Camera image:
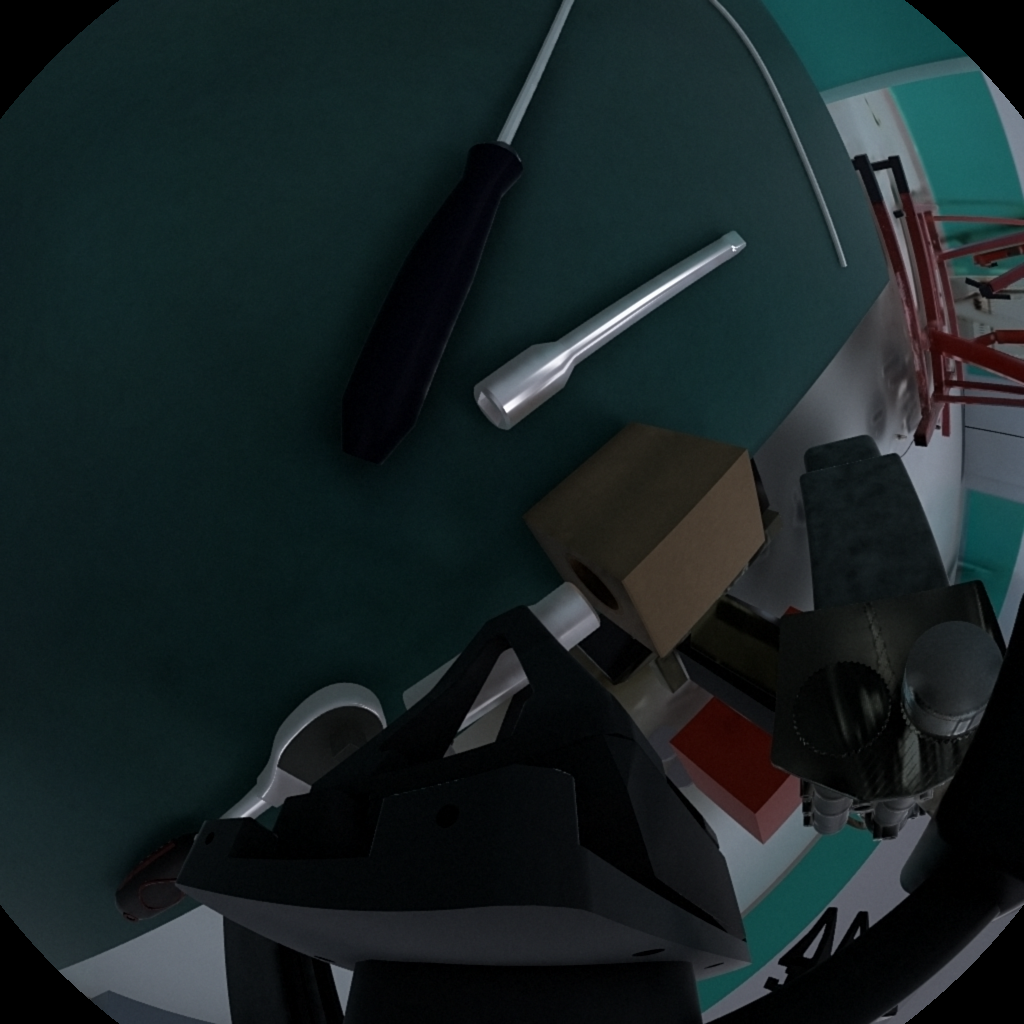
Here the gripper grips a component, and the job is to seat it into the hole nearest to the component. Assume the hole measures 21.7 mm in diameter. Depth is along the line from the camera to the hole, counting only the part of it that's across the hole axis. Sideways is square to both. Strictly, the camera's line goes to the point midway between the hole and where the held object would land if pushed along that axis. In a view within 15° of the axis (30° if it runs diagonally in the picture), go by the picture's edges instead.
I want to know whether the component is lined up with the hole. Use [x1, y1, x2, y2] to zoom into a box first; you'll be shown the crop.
[440, 490, 660, 710]
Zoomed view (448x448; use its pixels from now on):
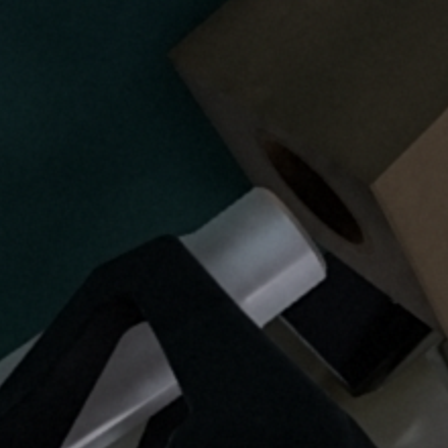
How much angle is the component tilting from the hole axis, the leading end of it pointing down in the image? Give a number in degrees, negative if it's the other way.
6
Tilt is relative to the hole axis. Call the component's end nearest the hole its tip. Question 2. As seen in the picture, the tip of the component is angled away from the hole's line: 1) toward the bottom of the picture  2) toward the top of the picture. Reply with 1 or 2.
1
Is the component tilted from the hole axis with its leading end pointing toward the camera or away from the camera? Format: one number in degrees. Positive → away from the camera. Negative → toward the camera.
-2
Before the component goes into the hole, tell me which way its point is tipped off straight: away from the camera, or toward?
Toward
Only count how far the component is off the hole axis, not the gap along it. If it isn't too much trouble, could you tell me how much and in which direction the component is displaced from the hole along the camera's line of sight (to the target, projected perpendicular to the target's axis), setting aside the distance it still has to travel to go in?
7 mm away from the camera
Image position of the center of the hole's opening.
(312, 192)
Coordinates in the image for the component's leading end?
(294, 229)
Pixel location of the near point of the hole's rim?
(324, 180)
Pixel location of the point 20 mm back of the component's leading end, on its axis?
(192, 305)
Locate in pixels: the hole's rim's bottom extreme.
(361, 244)
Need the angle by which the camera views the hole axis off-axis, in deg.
78
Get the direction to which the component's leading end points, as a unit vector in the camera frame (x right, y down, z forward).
[0.81, -0.57, 0.13]
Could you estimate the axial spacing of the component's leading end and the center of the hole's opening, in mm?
5
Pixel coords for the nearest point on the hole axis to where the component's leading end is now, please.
(290, 213)
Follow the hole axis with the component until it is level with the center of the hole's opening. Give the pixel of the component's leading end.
(315, 209)
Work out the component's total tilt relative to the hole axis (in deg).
6
